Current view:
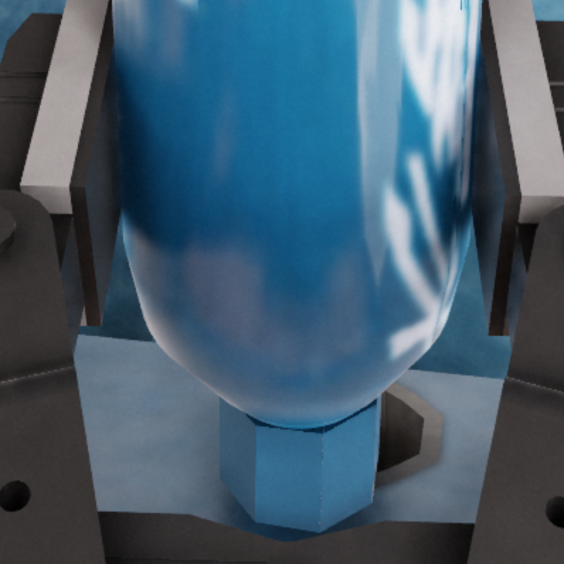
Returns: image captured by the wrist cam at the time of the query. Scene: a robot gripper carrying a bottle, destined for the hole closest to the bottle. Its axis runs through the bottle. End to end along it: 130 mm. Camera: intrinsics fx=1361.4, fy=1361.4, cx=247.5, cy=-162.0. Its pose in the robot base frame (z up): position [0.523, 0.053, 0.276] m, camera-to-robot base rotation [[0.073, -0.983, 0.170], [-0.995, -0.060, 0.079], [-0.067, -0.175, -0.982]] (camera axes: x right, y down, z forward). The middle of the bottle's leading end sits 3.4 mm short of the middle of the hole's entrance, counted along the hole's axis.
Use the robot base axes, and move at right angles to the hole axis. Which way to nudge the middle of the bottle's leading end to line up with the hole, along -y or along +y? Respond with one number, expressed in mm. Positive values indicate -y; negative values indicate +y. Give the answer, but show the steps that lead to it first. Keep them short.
Move right ≈ 6.3 mm, along [0.05, -1.00, -0.01]
Move farther from the camera ≈ 15.4 mm, along [0.31, 0.02, -0.95]
y: 6.3 × -1.0 + 15.4 × 0.02 = -6.0 mm
=> 6.0
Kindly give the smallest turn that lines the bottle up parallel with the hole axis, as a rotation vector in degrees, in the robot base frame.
[-1, 12, 0]
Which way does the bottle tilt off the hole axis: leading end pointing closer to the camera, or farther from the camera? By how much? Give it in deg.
12 degrees farther
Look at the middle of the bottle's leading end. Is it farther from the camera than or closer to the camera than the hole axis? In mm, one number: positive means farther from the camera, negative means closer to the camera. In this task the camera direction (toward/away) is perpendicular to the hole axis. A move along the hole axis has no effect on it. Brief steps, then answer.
Leading end at [300, 467], hole at [346, 427]
Gap along the axis ≈ 3.4 mm
Pushed straight in, it lands at [300, 491]
Its miss has a component of 65.8 px closer to the camera
Scale that way ≈ 4.26 px/mm
Offset = 65.8 / 4.26 = 15.4 mm
=> -15.4
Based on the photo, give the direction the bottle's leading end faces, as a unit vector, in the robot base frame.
[-0.86, -0.04, -0.50]
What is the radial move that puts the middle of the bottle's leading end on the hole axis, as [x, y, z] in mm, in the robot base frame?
[5.2, -5.9, -14.7]
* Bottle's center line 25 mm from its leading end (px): [300, 314]
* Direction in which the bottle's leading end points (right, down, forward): [0.01, 0.94, 0.35]
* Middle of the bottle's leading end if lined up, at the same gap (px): [346, 405]
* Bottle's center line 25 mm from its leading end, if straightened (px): [301, 291]
